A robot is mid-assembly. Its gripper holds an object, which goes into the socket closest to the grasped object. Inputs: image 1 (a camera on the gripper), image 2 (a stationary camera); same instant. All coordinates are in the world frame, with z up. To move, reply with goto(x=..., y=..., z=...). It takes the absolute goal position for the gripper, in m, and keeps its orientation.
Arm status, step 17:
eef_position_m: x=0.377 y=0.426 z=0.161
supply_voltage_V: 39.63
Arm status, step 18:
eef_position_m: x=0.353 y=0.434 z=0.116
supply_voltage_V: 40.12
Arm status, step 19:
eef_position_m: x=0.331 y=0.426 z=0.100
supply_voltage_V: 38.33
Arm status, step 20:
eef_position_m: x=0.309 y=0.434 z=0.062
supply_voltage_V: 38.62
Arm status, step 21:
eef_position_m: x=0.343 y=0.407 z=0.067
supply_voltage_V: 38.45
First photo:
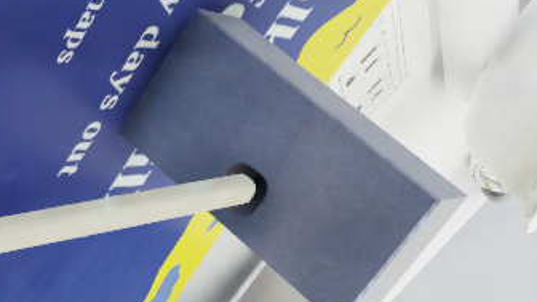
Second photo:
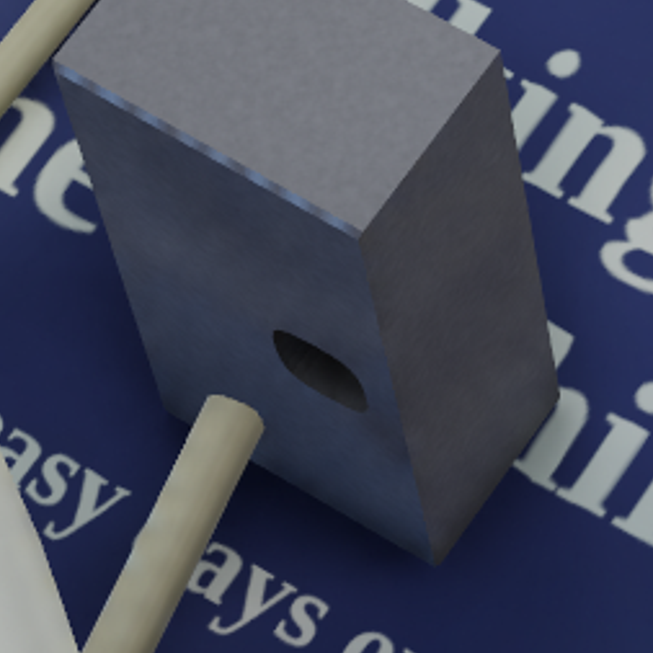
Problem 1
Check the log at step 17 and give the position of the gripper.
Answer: x=0.377 y=0.426 z=0.161
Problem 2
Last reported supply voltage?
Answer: 38.45 V
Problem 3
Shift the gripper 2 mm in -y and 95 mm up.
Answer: goto(x=0.343, y=0.405, z=0.162)
